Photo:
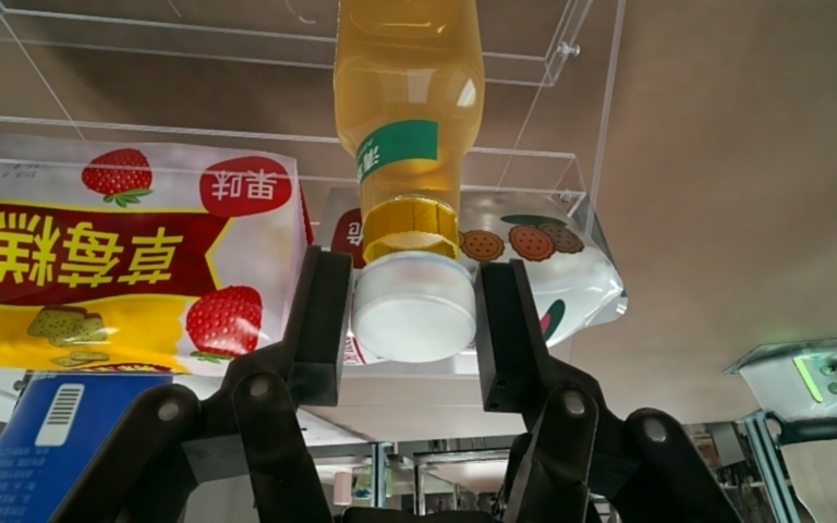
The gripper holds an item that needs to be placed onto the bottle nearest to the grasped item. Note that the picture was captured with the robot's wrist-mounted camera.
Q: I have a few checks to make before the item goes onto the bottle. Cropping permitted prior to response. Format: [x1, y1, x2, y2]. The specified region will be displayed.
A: [330, 190, 510, 370]
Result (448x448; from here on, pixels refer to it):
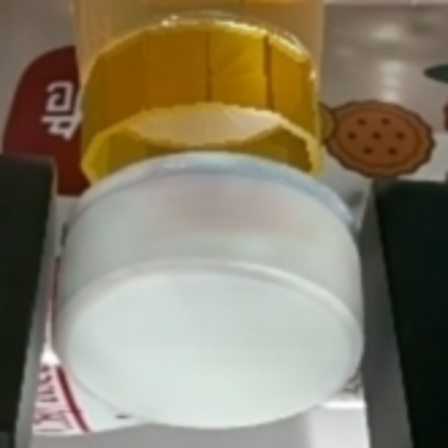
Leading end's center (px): (210, 247)
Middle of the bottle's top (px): (202, 167)
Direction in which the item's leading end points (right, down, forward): [0.01, -0.76, 0.65]
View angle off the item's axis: 53 deg
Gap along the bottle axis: 12 mm
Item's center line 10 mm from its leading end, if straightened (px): (211, 317)
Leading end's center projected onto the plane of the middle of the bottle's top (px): (208, 166)

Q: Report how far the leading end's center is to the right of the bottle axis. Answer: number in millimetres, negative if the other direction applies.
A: 1

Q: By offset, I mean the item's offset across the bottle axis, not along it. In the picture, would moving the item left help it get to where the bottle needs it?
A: Yes

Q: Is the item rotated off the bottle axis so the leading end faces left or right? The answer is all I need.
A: Right

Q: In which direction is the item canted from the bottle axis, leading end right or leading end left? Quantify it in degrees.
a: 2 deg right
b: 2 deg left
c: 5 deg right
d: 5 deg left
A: a

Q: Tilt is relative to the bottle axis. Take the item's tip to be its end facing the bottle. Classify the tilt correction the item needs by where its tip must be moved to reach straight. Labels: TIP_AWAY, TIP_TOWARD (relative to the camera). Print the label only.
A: TIP_TOWARD

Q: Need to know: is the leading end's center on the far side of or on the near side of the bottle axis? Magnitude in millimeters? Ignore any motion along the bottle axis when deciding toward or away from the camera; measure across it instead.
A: 0 mm
